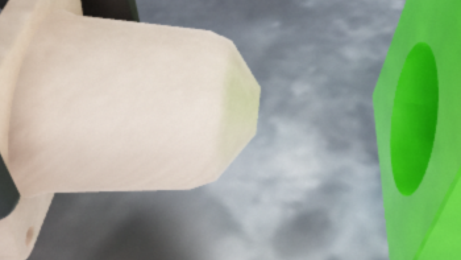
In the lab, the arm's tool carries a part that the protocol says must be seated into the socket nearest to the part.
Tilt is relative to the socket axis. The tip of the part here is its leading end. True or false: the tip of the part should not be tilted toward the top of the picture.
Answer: True
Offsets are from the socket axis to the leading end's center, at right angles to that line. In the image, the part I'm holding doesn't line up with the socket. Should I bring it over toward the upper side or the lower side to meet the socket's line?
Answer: upper
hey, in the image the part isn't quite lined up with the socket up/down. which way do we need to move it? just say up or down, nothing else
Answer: up
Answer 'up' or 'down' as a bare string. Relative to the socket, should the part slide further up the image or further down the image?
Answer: up
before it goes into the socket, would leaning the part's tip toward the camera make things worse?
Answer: yes
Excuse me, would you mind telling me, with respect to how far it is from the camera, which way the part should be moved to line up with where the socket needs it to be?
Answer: Nearer the camera
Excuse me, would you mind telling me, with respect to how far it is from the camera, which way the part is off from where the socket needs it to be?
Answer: Too far from the camera
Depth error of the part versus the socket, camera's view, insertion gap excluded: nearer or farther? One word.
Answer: farther
